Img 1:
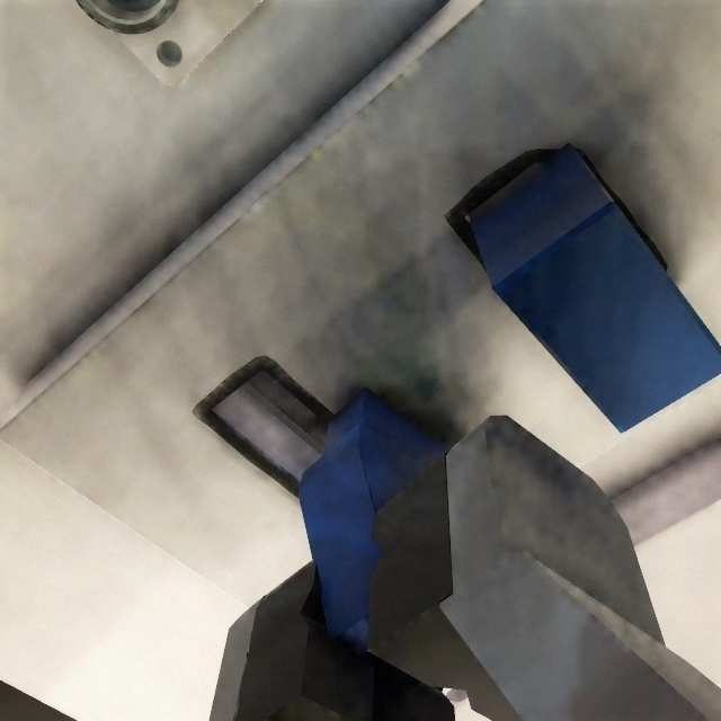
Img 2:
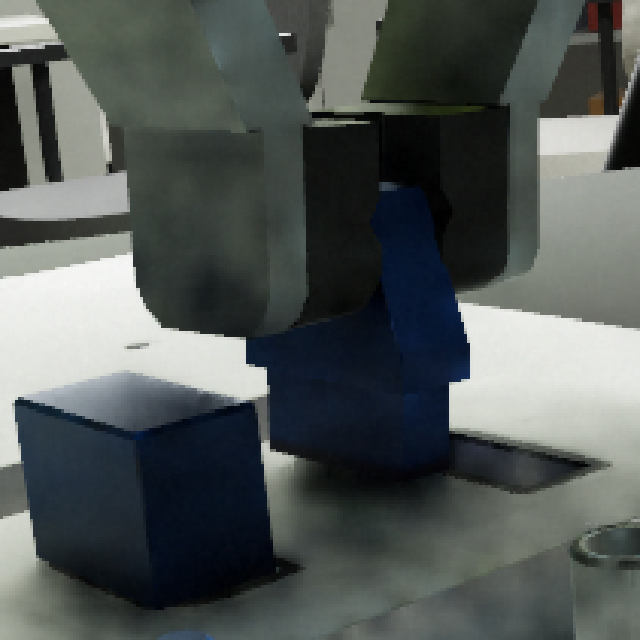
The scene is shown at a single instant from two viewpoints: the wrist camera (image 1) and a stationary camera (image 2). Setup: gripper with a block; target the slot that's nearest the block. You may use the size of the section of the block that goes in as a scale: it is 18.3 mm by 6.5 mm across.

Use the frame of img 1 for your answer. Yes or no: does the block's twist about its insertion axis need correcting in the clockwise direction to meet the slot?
Yes

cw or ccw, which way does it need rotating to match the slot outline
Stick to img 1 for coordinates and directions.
cw

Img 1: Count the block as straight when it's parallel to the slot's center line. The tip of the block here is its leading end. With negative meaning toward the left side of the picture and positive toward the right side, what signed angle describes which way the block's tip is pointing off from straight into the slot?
+5°

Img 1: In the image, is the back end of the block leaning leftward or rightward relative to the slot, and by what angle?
Leftward, 5°

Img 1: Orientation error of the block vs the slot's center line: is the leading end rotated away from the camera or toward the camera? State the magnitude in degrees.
Toward, 1°

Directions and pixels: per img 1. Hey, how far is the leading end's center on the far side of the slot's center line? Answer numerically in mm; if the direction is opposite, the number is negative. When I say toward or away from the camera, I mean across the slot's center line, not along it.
0

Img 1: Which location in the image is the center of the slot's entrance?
(299, 444)

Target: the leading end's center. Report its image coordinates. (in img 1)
(407, 446)

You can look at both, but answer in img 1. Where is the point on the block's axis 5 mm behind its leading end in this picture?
(407, 476)

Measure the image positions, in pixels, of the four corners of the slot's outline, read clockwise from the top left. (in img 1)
(207, 411), (263, 368), (386, 475), (331, 511)

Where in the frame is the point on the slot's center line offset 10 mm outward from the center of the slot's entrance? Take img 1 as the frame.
(295, 505)

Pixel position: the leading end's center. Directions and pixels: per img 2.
(357, 459)

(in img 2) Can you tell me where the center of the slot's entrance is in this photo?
(486, 458)

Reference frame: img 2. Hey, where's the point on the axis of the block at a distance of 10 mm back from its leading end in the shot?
(355, 358)

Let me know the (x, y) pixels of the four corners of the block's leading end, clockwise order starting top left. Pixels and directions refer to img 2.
(268, 450), (315, 437), (450, 468), (404, 483)

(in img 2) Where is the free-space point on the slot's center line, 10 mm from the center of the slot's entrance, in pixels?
(478, 358)

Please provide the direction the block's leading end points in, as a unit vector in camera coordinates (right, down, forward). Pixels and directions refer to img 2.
[0.01, 0.96, 0.28]

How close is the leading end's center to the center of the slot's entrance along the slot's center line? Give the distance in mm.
1 mm

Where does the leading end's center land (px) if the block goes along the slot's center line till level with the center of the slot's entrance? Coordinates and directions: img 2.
(358, 468)

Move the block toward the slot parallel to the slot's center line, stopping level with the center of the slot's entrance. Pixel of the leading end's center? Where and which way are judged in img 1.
(407, 441)

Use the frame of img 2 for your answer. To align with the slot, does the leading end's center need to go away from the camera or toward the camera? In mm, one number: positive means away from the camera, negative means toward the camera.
0

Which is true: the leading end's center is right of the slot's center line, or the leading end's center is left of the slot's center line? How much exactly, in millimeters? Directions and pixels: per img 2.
Left, 13 mm

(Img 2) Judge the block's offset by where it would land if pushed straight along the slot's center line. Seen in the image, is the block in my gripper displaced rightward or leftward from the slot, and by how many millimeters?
Leftward, 13 mm
